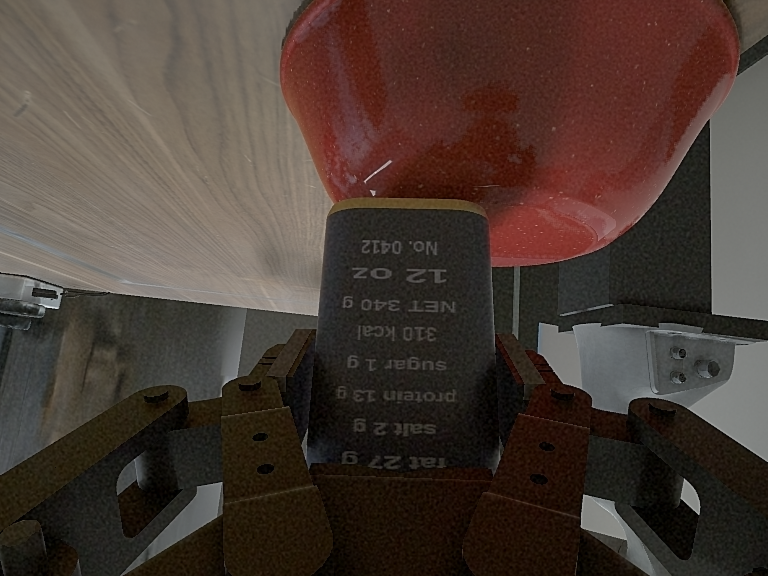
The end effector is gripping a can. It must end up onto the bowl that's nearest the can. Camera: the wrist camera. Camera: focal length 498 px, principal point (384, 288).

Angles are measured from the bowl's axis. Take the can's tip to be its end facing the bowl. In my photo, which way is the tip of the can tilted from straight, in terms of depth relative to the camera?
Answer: Away from the camera

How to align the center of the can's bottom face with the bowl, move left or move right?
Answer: right

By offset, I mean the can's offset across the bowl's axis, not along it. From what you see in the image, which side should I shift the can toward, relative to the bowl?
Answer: The right

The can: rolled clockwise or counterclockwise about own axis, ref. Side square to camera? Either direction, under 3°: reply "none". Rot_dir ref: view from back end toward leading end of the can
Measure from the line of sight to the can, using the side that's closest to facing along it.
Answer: none

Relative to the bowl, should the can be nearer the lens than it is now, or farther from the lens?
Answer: Farther

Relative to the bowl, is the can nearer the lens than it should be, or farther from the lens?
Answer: Nearer

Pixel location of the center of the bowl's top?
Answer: (477, 240)

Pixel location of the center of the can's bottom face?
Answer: (405, 247)

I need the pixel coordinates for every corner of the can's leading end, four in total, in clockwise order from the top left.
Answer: (324, 194), (493, 197), (453, 279), (352, 277)

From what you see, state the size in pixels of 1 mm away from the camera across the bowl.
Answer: 0.7

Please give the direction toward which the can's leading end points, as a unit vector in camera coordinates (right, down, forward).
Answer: [0.03, -0.97, 0.22]

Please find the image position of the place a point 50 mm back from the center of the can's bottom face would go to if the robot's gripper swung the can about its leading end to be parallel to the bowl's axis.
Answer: (391, 388)

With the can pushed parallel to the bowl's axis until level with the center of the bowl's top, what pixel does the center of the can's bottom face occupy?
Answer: (407, 226)
